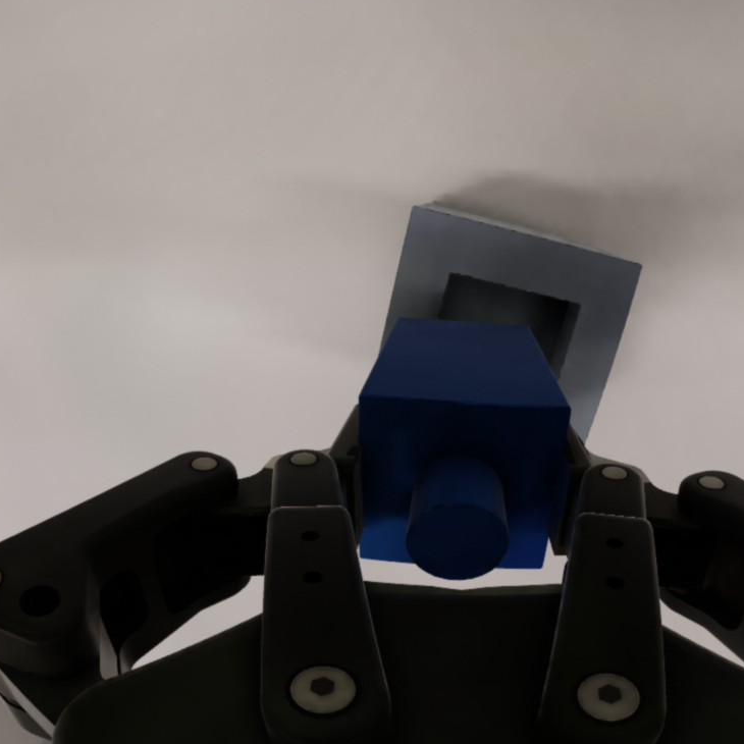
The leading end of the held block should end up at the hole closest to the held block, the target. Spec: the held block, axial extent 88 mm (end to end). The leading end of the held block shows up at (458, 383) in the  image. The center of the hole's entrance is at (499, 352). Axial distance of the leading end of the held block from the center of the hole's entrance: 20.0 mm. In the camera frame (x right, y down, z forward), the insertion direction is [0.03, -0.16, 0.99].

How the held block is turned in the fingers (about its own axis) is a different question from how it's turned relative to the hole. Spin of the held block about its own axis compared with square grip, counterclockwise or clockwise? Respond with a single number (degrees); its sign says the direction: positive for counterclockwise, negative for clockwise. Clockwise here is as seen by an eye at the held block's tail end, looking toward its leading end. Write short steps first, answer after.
Across its leading end, its midline runs from (394, 378) to (522, 387)
Square in the fingers, that would run from (394, 380) to (522, 385)
So it's rolled about 1° clockwise
=> -1

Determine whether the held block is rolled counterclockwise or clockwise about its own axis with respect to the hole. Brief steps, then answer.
Across its leading end, its midline runs from (394, 378) to (522, 387)
Matched to the hole, that would run from (396, 368) to (520, 397)
So it's rolled about 10° counterclockwise
=> counterclockwise

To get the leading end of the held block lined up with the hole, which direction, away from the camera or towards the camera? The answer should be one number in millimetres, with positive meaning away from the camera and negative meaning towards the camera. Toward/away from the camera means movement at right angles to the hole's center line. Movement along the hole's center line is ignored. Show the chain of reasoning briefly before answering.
Leading end at (458, 383), hole at (499, 352)
Gap along the axis ≈ 20.0 mm
Pushed straight in, it lands at (458, 365)
Its miss has a component of 7.5 px away from the camera
Scale that way ≈ 2.49 px/mm
Offset = 7.5 / 2.49 = 3.0 mm
=> -3.0

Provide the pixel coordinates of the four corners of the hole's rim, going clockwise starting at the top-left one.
(449, 271), (581, 303), (543, 425), (418, 397)

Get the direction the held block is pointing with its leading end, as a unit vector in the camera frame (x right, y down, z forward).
[0.03, -0.16, 0.99]

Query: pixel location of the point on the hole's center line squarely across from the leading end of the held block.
(503, 369)
